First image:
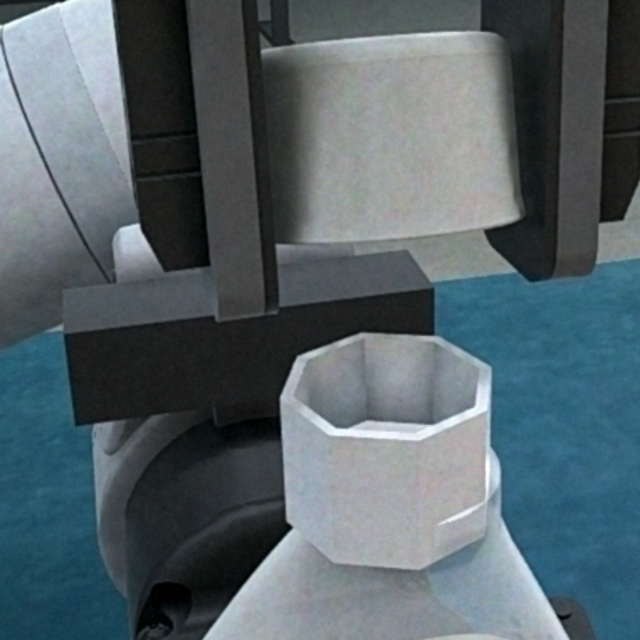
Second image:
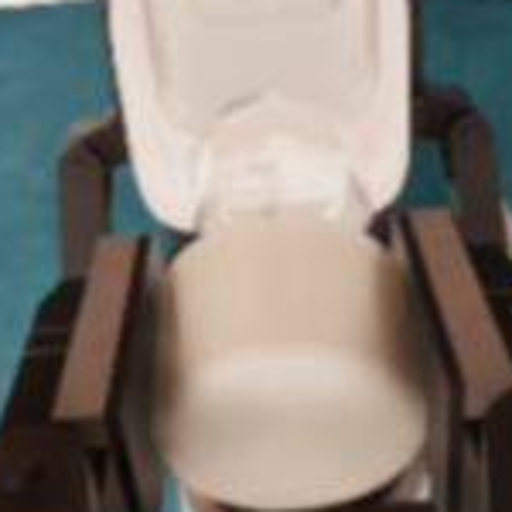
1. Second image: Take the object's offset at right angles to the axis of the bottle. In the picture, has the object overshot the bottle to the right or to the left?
It has overshot to the left.
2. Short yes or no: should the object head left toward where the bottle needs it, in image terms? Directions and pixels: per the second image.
No
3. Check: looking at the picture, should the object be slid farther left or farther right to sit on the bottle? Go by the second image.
Farther right
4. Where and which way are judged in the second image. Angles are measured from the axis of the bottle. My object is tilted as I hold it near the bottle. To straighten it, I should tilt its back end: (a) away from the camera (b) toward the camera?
b
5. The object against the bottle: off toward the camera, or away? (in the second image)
away
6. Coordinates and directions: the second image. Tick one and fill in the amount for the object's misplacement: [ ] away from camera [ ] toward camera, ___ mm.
Away from camera, 3.0 mm
